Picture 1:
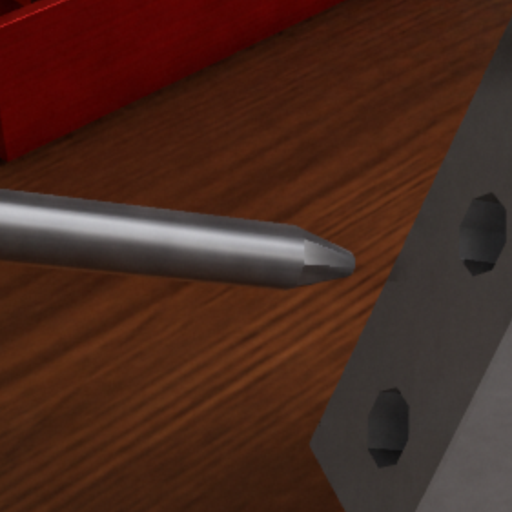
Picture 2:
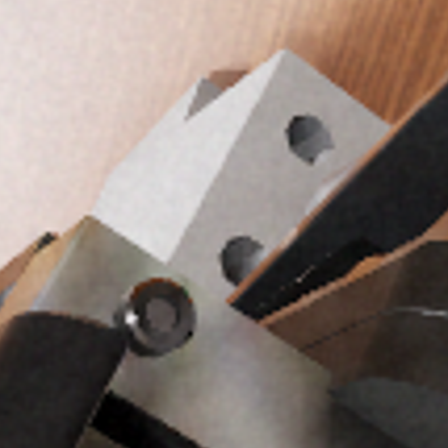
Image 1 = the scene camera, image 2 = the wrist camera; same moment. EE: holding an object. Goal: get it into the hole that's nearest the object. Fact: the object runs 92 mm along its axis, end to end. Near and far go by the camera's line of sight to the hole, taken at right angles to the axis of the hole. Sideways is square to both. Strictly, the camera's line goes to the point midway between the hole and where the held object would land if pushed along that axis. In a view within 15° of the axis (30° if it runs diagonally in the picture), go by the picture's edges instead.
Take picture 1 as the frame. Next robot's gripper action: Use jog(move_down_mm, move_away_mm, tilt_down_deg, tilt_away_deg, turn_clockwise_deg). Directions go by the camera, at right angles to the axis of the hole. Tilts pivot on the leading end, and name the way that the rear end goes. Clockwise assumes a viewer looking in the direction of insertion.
jog(-5.5, -5.3, -1, 0, 0)
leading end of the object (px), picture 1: (351, 264)
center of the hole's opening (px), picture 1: (482, 234)
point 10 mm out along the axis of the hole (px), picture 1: (406, 221)
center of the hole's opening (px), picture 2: (245, 263)
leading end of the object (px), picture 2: (311, 212)
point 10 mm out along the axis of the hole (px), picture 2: (275, 247)
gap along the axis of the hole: 12.7 mm
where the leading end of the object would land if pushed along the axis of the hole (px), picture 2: (273, 234)
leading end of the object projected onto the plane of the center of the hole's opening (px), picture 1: (449, 278)
